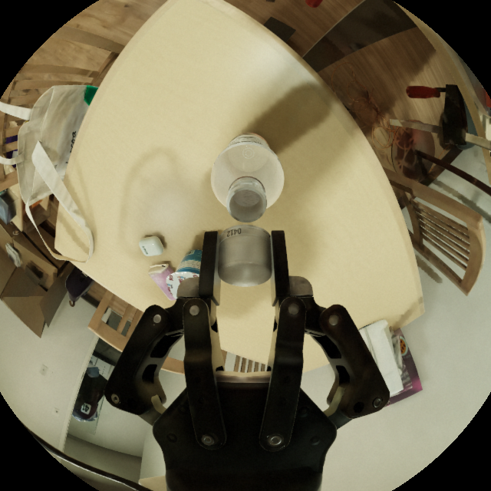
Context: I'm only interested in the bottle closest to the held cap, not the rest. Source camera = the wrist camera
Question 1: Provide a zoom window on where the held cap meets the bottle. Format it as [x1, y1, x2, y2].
[180, 160, 320, 300]
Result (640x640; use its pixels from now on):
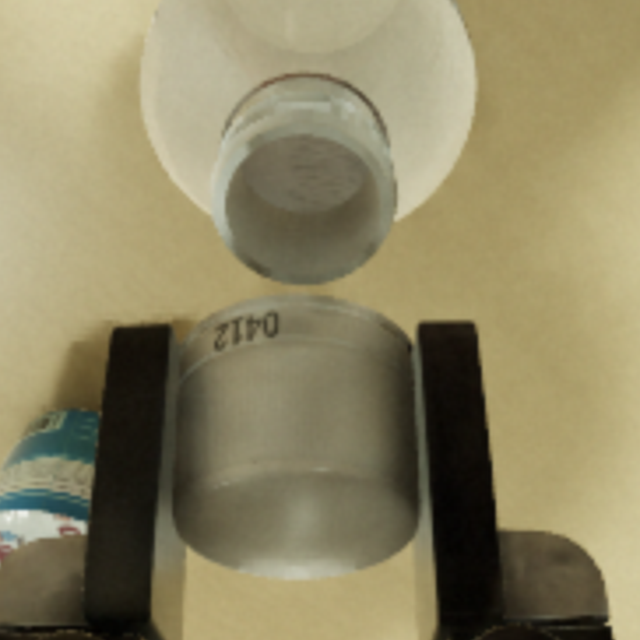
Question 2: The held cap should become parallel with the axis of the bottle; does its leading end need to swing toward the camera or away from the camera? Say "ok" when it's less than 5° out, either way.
Away
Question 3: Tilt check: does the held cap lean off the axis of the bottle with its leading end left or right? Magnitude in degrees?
Left, 1°
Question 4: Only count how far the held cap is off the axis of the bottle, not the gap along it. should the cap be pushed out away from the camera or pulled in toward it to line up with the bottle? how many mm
pulled in toward the camera, 15.6 mm
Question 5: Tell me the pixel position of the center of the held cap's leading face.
[297, 372]
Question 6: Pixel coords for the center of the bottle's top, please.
[303, 207]
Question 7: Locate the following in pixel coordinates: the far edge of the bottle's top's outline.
[300, 286]
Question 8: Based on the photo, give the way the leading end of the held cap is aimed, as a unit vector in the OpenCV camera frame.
[0.00, -0.82, 0.57]
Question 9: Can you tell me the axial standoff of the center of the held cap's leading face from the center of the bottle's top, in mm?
17.5 mm
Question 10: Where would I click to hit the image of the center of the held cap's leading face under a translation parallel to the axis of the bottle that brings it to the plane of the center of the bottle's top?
[299, 303]
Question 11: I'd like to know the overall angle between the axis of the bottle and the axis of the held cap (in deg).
18°
